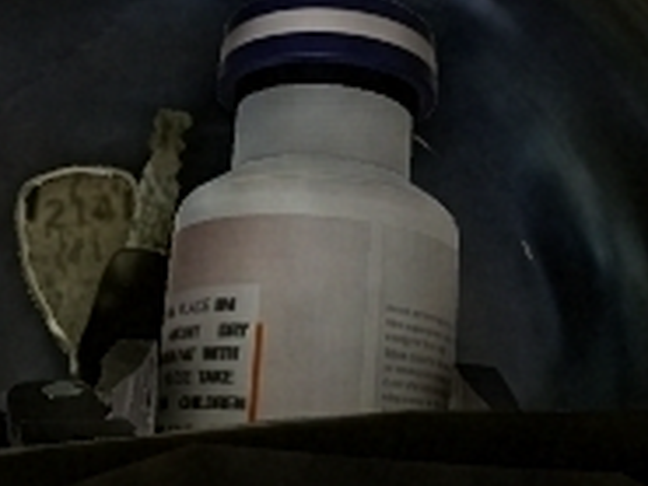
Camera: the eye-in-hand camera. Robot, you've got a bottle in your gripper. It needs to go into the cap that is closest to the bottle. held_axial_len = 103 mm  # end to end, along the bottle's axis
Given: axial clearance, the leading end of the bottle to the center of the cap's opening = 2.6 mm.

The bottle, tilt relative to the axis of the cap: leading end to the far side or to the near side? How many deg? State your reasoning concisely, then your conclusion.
If it were straight, the bottle would be seen about 69° from end-on
It's seen about 69° from end-on
Its rear end leans 69 - 69 = 0°
=> 0°

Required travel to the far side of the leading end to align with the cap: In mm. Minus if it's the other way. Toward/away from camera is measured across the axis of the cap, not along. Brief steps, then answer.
Leading end at (324, 118), cap at (326, 101)
Gap along the axis ≈ 2.6 mm
Pushed straight in, it lands at (324, 105)
Its miss has a component of 3.4 px to the far side
Scale that way ≈ 2.09 px/mm
Offset = 3.4 / 2.09 = 1.6 mm
=> -1.6

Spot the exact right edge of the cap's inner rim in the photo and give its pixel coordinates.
(422, 107)

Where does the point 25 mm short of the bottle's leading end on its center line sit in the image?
(315, 251)

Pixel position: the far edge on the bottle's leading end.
(322, 147)

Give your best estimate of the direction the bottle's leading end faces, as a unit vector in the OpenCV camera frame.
[0.08, -0.94, 0.32]
